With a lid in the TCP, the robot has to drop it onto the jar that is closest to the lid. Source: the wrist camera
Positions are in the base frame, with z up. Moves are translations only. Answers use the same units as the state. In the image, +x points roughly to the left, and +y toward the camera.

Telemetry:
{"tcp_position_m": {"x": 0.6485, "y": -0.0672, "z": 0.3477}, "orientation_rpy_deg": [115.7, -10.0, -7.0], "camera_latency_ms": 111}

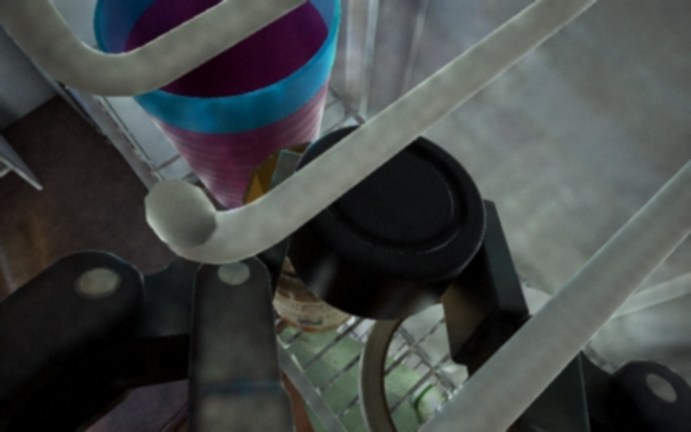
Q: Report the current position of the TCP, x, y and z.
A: {"x": 0.6485, "y": -0.0672, "z": 0.3477}

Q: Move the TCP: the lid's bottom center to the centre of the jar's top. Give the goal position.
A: {"x": 0.6659, "y": -0.0830, "z": 0.3375}
